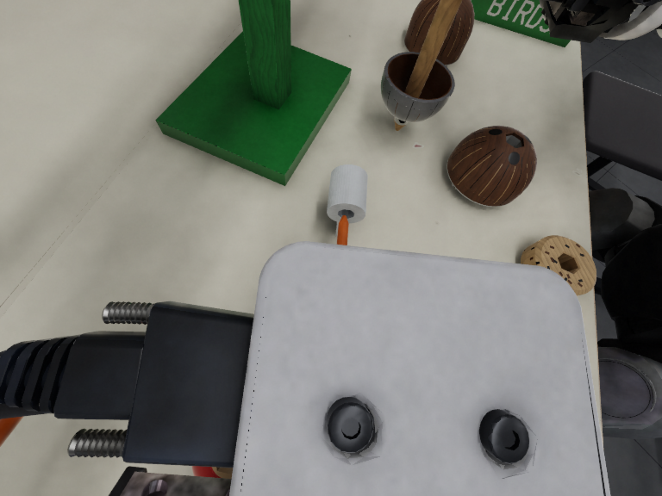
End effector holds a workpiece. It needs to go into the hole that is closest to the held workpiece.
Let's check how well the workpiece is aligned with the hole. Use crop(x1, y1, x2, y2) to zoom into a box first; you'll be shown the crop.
crop(310, 150, 410, 250)
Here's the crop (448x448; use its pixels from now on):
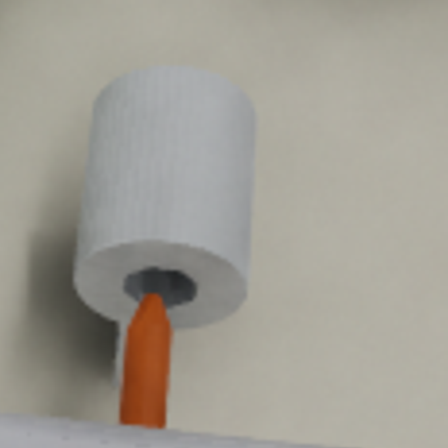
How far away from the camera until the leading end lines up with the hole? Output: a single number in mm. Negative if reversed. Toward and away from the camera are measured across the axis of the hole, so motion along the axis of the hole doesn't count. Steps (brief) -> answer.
Leading end at (151, 297), hole at (160, 288)
Gap along the axis ≈ 8.0 mm
Pushed straight in, it lands at (155, 251)
Its miss has a component of 36.4 px towards the camera
Scale that way ≈ 3.47 px/mm
Offset = 36.4 / 3.47 = 10.5 mm
Answer: 10.5
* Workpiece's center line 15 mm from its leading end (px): (144, 389)
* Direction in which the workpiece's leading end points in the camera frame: [0.09, -0.91, 0.40]
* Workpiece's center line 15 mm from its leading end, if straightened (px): (144, 389)
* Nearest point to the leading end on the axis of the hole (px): (156, 332)
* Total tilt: 0°
